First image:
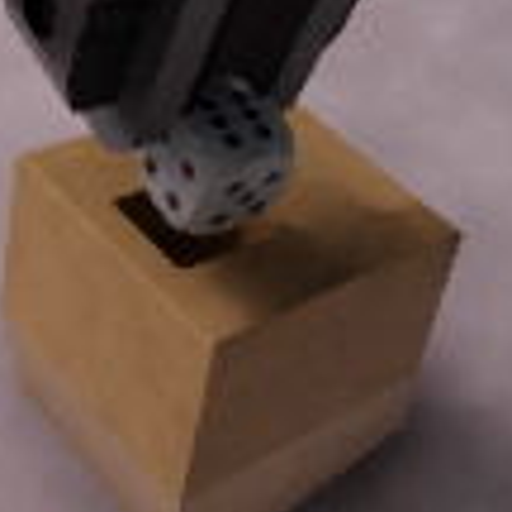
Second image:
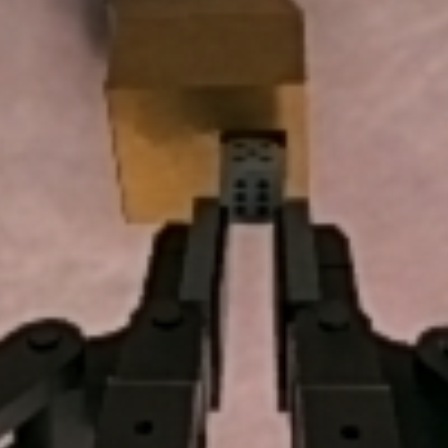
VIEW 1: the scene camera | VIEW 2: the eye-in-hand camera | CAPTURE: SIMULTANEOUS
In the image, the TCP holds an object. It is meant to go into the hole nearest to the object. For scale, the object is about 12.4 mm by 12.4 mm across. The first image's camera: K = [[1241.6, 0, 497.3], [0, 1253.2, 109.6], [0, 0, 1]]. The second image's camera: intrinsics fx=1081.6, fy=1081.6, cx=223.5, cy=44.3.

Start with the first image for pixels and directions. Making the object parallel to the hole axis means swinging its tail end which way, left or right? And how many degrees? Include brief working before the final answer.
Leading end at (199, 191)
10 mm back along its center line: (227, 133)
If it were straight, that would be at (213, 118)
The difference has a component of 16.6 px right
At about 9.39 px/mm, that's 16.6 / 9.39 = 1.8 mm
Its tail end leans asin(1.8 / 10) = 10° that way, so its leading end points left
So: 10° left
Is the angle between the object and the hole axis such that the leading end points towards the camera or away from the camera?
Away
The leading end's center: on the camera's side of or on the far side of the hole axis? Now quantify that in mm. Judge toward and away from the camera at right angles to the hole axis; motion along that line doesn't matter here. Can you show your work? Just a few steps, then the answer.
The first image: leading end at (199, 191), hole at (195, 216)
The second image: leading end at (252, 167), hole at (253, 154)
Let g be the gap along the axis, d the offset away from the first image's camera, and s the offset to the right in the first image
s ≈ 0.0 mm
In the first image it looks 2.9 mm out along the axis: 0.79 g + 0.61 d = 2.9
In the second image it looks -0.1 mm across the axis (right is positive): -0.65 d - 0.76 s = -0.1
Solving: g = 3.6 mm, d = 0.2 mm
So: 0.2 mm to the far side
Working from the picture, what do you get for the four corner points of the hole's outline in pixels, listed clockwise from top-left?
(109, 201), (206, 169), (279, 232), (182, 270)
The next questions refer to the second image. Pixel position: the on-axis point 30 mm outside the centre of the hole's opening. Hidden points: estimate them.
(251, 267)
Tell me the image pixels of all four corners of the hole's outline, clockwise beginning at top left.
(216, 129), (286, 127), (288, 179), (220, 180)
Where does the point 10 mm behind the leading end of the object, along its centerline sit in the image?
(251, 191)
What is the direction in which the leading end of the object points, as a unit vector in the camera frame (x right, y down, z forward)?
[0.04, -0.35, 0.94]
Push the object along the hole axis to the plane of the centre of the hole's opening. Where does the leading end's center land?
(252, 155)
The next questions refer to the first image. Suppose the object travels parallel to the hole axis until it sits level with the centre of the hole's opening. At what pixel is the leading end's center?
(194, 215)
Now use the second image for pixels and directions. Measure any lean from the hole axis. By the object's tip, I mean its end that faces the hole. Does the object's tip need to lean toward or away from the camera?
It needs to lean toward the camera.
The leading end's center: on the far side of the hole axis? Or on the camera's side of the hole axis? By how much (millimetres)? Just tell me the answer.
0.2 mm to the far side
